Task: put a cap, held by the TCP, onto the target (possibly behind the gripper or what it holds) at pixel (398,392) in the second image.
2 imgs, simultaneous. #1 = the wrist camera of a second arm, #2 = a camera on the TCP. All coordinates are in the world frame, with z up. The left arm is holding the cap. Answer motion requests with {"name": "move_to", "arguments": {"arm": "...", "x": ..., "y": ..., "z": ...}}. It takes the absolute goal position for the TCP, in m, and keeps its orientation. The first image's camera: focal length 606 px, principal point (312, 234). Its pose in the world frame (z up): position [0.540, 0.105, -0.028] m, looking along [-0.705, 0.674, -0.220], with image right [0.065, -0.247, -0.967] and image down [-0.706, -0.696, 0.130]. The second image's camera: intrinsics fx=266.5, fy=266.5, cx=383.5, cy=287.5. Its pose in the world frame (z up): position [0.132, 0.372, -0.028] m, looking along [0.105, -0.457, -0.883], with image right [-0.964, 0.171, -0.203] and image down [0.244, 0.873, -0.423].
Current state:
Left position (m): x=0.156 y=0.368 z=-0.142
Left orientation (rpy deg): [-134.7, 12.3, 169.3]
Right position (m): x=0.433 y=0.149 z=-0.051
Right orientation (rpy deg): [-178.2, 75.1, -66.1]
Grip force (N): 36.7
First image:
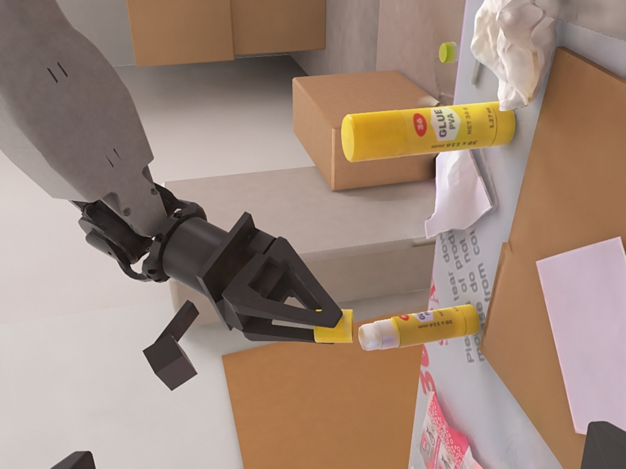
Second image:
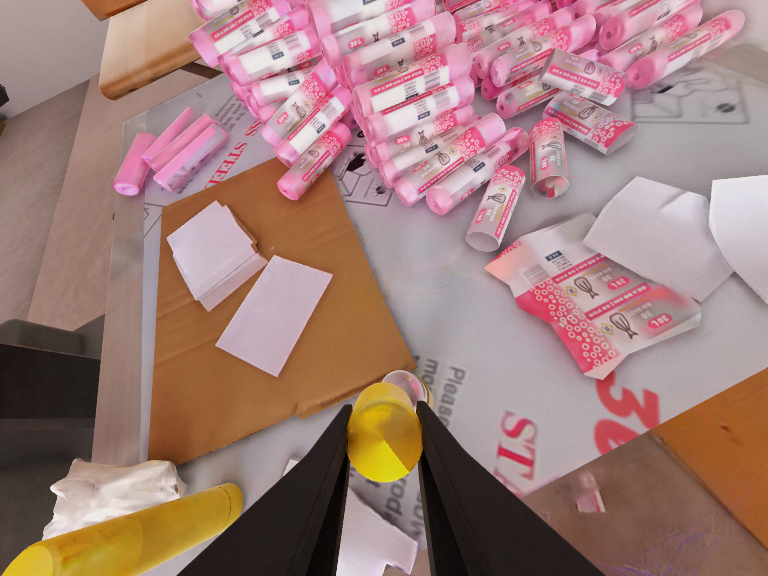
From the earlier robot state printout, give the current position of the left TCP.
x=0.156 y=0.368 z=-0.142
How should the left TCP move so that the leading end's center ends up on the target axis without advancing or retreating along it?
{"name": "move_to", "arguments": {"arm": "left", "x": 0.148, "y": 0.360, "z": -0.142}}
